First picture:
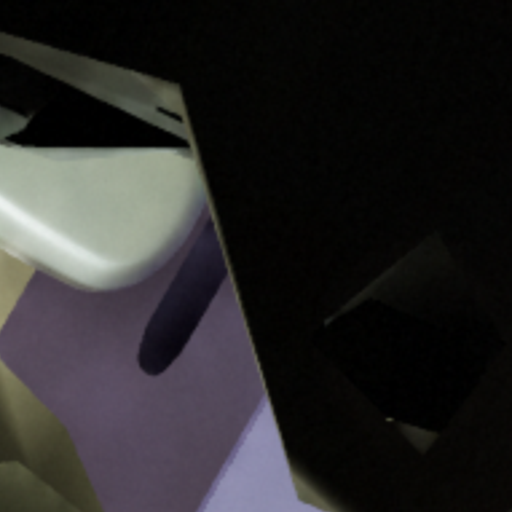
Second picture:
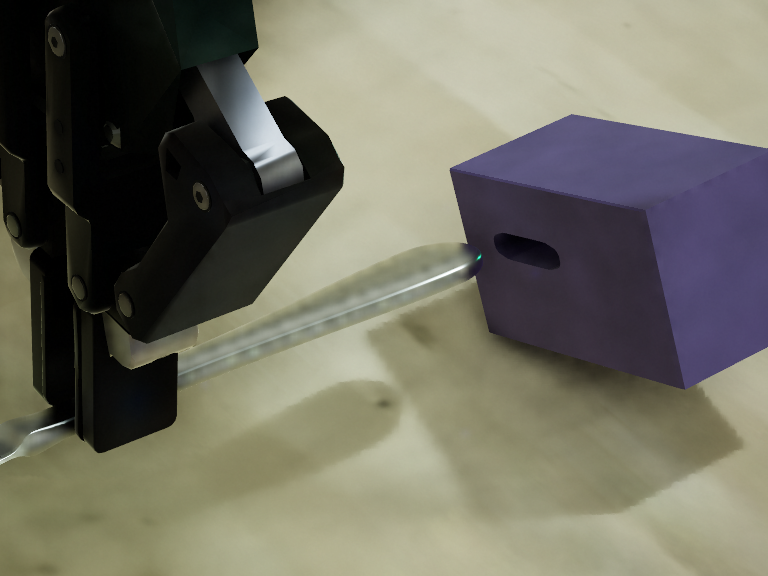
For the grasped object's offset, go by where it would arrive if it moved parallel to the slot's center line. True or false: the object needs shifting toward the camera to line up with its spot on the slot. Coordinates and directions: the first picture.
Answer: False
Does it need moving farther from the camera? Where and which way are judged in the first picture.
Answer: Yes.
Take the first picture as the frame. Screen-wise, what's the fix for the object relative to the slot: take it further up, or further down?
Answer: Take it further down on the screen.
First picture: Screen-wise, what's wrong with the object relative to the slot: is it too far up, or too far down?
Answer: It's too far up on the screen.
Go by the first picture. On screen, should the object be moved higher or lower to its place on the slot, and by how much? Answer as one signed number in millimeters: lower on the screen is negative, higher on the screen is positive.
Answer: -6 mm
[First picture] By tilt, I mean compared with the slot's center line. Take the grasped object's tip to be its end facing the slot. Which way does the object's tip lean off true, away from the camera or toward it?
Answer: Away
